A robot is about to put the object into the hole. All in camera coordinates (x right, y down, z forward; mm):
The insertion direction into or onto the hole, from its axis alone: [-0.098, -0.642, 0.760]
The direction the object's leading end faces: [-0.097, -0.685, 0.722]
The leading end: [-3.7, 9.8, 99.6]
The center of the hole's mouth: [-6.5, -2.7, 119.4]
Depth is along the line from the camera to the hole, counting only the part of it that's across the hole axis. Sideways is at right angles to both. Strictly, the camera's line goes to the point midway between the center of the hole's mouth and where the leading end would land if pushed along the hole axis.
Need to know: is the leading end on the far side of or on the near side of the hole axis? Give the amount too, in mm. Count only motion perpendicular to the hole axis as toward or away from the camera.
near side, 3.2 mm

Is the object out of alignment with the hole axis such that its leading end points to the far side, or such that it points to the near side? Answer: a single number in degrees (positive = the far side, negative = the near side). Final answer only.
-3

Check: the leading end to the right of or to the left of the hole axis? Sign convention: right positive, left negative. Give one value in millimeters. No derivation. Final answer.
0.7
